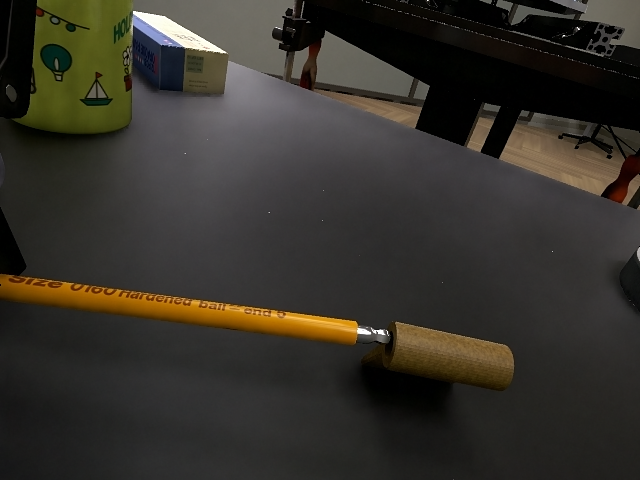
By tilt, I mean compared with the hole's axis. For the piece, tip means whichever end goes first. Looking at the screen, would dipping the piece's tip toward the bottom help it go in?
Yes

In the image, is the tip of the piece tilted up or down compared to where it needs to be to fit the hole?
up

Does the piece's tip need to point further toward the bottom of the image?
Yes

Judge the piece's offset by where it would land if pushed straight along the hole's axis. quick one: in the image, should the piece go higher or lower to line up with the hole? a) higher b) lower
b

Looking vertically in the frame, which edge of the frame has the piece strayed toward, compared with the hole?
The top edge

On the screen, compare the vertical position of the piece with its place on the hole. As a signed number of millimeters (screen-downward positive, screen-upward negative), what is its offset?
-2.0 mm

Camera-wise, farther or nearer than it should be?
Nearer

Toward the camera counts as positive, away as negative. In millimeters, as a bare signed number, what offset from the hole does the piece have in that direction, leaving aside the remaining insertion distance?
2.2

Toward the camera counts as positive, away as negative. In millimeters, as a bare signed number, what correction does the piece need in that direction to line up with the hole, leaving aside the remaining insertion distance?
-2.2
